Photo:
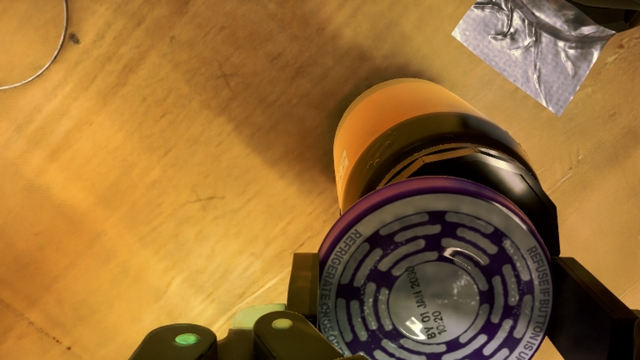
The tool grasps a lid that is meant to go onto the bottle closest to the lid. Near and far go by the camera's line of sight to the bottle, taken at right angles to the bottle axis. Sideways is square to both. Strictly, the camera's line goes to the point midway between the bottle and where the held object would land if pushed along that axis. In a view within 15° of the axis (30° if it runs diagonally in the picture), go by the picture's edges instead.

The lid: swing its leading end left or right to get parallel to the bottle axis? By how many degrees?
0°

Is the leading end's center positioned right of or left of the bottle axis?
Left

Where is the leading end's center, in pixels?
[428, 289]

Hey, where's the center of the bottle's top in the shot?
[463, 247]

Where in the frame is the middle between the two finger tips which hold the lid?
[424, 276]

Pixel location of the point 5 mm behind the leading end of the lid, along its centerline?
[431, 297]

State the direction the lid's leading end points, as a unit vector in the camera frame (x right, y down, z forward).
[0.00, -0.28, 0.96]

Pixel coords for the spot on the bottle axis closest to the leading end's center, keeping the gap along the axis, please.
[478, 271]

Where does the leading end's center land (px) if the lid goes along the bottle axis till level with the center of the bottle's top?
[418, 264]

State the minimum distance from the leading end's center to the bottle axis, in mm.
14.6 mm
